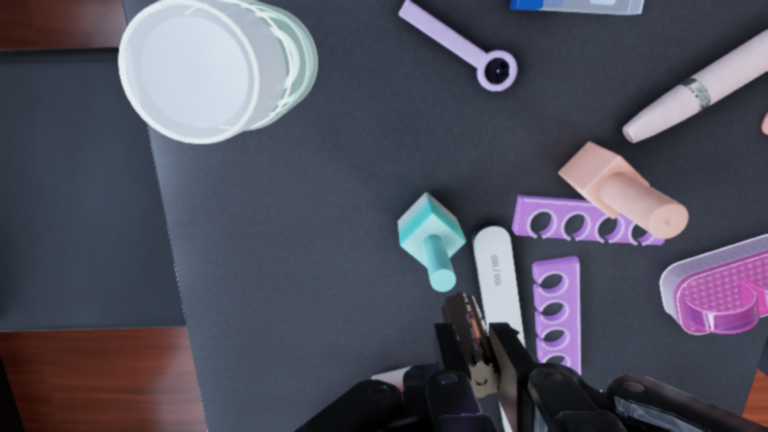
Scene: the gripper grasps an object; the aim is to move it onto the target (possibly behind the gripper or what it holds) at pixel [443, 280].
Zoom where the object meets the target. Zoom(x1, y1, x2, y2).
zoom(370, 260, 530, 420)
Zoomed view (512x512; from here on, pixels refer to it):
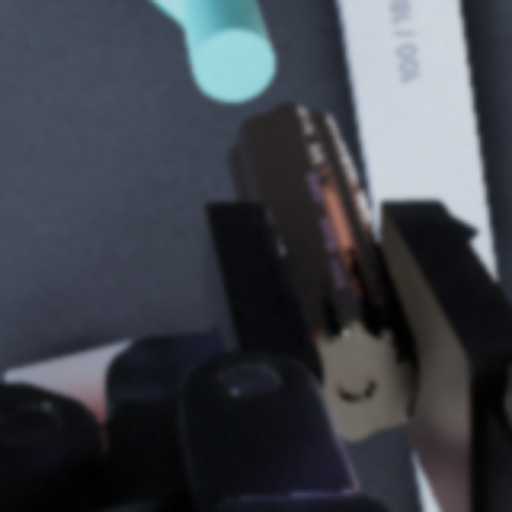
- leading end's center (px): (287, 155)
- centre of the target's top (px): (234, 66)
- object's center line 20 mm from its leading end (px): (313, 245)
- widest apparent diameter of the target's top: 82 px
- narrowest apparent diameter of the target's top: 72 px
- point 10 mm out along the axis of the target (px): (243, 101)
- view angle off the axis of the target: 29.7°
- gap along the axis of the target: 25.0 mm
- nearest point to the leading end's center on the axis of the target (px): (259, 160)
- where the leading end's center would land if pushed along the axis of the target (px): (259, 62)
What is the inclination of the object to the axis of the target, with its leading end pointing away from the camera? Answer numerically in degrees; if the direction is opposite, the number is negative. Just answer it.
+1.6
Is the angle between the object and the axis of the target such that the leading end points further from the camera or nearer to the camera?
further
